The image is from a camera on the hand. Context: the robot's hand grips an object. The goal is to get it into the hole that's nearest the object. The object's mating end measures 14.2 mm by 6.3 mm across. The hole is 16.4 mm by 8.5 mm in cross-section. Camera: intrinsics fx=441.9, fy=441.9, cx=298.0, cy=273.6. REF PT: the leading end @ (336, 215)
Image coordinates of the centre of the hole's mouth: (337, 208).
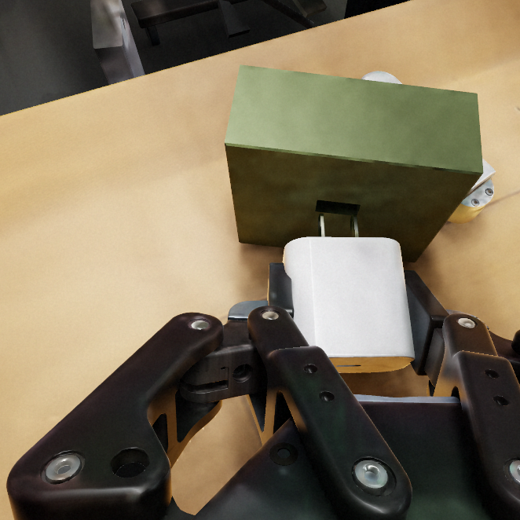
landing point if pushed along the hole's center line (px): (337, 212)
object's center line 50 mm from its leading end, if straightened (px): (327, 342)
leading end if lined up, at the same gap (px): (337, 211)
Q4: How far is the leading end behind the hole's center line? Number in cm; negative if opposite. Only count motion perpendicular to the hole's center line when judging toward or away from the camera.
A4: 0.32
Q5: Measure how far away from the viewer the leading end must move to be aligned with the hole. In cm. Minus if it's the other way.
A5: -0.32
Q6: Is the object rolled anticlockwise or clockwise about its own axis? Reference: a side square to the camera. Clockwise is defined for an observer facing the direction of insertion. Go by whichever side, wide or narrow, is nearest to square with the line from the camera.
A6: clockwise
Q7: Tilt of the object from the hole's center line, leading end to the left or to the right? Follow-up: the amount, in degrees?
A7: left, 7 degrees
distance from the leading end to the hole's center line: 0.32 cm
